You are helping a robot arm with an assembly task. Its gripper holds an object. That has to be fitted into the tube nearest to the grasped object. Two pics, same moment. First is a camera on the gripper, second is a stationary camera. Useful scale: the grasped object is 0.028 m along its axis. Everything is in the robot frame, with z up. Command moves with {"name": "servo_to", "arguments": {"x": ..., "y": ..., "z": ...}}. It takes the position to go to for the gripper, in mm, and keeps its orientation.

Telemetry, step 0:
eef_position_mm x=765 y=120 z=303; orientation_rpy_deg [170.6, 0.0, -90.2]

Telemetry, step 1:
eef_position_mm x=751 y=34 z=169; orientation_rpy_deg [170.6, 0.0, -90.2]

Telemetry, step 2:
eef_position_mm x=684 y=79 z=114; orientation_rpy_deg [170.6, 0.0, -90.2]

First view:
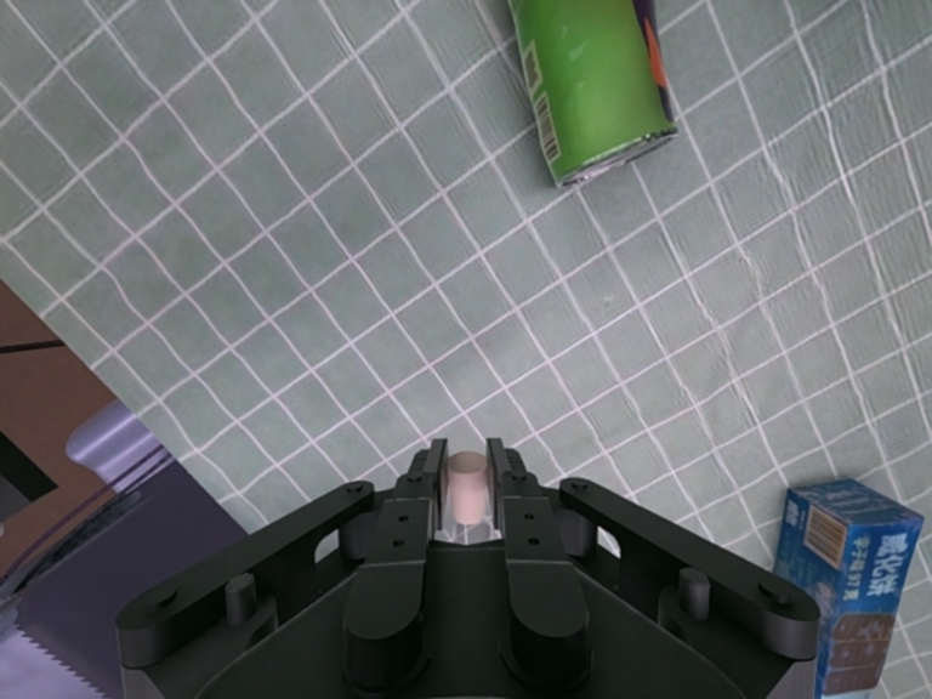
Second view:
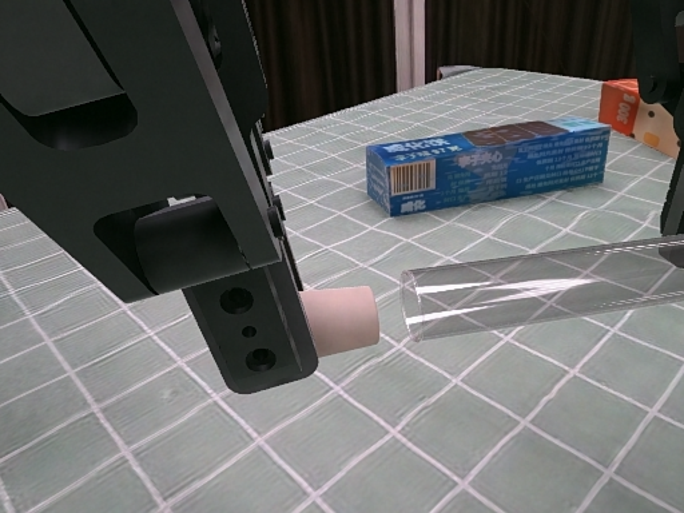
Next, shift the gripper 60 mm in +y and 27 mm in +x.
{"name": "servo_to", "arguments": {"x": 711, "y": 139, "z": 114}}
